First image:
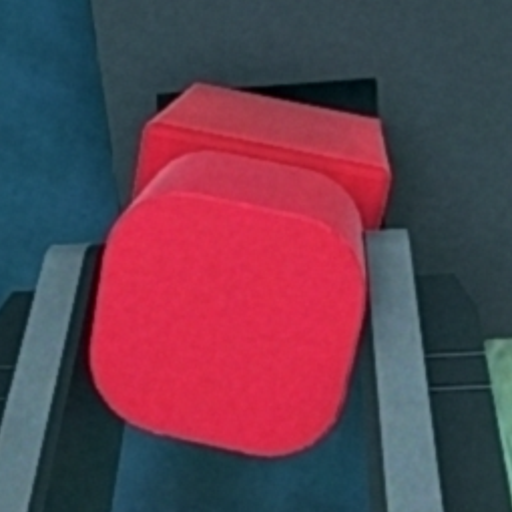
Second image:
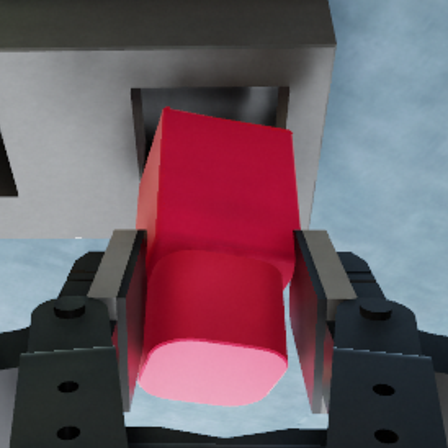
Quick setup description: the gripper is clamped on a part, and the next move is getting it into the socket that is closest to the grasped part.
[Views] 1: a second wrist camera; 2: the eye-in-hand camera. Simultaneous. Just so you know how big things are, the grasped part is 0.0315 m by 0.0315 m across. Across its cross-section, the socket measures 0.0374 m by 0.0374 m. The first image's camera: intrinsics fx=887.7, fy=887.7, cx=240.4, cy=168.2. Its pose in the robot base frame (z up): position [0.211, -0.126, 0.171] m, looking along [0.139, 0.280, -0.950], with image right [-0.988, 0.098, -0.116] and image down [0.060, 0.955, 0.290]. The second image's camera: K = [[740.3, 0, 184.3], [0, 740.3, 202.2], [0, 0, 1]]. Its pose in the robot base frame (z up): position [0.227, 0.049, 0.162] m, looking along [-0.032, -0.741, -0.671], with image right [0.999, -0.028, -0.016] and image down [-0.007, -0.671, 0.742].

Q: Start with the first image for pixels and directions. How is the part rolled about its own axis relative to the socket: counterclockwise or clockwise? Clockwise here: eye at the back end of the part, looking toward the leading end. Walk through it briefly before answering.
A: Across its leading end, its midline runs from [177, 172] to [360, 209]
Matched to the socket, that would run from [176, 196] to [362, 185]
So it's rolled about 15° clockwise
Answer: Clockwise

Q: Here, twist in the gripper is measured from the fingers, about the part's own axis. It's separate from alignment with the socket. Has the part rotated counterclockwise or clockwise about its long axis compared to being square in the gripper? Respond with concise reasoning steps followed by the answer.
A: Across its leading end, its midline runs from [177, 172] to [360, 209]
Square in the fingers, that would run from [176, 196] to [362, 185]
So it's rolled about 15° clockwise
Answer: Clockwise

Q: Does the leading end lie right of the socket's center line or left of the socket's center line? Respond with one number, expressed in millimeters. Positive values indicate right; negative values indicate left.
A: -0.9

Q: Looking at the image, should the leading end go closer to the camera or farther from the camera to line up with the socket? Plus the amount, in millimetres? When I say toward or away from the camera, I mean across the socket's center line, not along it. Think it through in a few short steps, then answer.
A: The first image: leading end at [268, 190], socket at [273, 191]
The second image: leading end at [211, 160], socket at [210, 145]
Let g be the gap along the axis, d the offset away from the first image's camera, and s the offset to the right in the first image
s ≈ -0.9 mm
In the first image it looks 0.1 mm out along the axis: 0.33 g + 0.95 d + 0.01 s = 0.1
In the second image it looks 3.9 mm out along the axis: 0.69 g - 0.68 d - 0.24 s = 3.9
Solving: g = 4.1 mm, d = -1.3 mm
Answer: Farther, 1.3 mm

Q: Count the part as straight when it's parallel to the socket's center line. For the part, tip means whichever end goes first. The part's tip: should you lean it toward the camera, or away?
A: toward

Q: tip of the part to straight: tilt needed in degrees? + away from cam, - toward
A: -4°

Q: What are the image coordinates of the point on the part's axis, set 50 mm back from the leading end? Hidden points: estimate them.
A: [232, 301]

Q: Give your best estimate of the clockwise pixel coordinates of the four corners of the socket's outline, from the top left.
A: [155, 93], [377, 77], [388, 286], [180, 294]

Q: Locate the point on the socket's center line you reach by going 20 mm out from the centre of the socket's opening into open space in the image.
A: [263, 233]

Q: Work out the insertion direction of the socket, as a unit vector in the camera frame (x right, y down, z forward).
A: [0.12, -0.29, 0.95]

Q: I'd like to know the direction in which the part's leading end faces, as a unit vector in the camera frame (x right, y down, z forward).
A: [0.11, -0.23, 0.97]

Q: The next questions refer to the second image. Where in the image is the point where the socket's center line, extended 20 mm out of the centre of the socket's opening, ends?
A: [210, 204]

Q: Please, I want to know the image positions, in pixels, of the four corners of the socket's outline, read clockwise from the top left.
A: [129, 88], [290, 86], [279, 195], [141, 196]

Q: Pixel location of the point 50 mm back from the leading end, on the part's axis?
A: [211, 341]

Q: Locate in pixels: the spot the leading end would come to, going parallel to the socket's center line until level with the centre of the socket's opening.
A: [211, 149]

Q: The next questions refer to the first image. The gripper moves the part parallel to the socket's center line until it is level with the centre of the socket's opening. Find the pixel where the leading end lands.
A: [270, 183]
